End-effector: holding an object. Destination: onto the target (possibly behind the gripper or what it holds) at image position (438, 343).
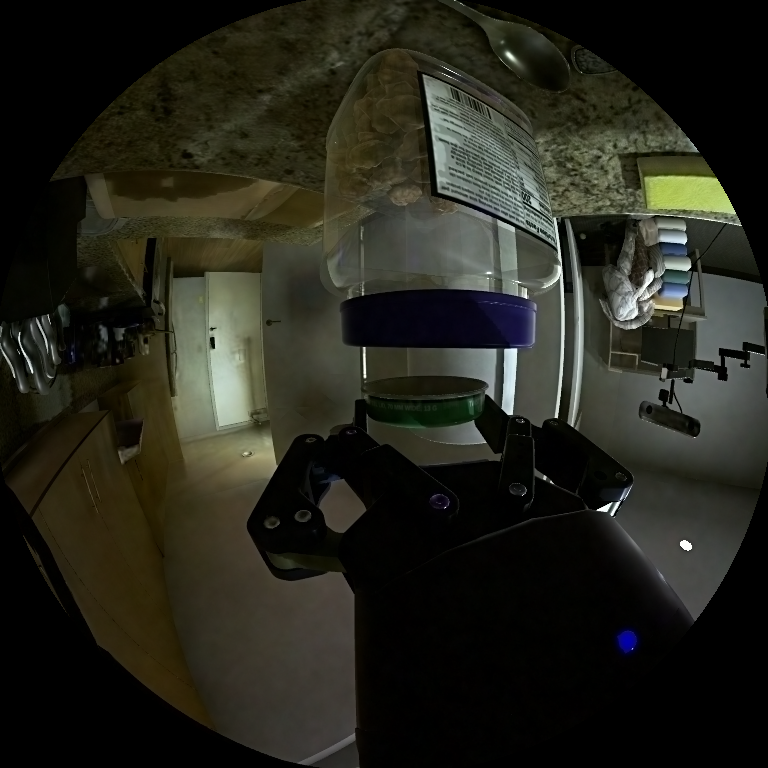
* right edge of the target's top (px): (527, 346)
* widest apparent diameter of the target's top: 190 px
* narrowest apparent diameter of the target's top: 7 px
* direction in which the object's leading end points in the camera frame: [-0.04, -0.99, -0.15]
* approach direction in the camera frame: [-0.02, -0.98, -0.18]
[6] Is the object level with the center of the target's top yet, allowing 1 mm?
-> no
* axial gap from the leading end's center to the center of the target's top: 23 mm
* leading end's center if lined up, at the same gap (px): (438, 381)
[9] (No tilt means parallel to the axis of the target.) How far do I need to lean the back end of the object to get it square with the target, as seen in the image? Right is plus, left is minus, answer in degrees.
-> -1.8°
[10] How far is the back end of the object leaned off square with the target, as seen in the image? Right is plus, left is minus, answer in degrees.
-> 1.8°
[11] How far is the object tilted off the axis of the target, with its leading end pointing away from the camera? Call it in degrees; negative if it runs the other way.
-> 1.5
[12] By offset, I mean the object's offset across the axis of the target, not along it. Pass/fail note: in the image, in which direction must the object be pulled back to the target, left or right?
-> Right
